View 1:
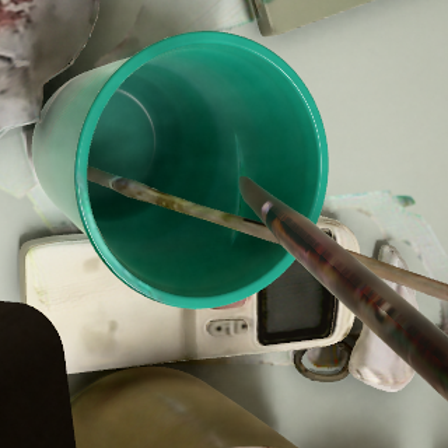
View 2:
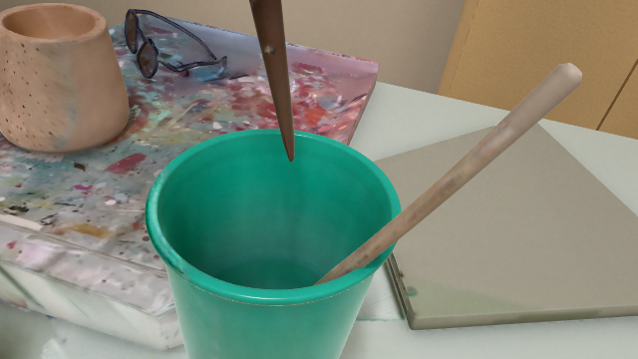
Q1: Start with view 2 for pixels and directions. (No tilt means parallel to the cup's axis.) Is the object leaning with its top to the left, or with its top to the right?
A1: Top to the left
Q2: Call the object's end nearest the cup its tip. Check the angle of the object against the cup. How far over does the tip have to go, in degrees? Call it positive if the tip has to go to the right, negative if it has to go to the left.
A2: -11.9°
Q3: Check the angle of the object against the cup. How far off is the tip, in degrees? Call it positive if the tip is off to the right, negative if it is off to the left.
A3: +11.9°
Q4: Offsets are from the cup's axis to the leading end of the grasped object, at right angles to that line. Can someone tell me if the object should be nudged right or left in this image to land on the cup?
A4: It should be nudged left.
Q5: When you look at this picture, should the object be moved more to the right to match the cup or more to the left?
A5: left
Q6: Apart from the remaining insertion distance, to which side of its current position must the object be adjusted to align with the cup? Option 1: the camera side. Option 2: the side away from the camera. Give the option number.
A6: 2
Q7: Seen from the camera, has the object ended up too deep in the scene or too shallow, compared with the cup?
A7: Too shallow
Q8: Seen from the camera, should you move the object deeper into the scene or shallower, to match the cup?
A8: Deeper
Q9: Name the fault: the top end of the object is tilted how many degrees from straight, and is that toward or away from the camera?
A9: 2.4 degrees toward the camera
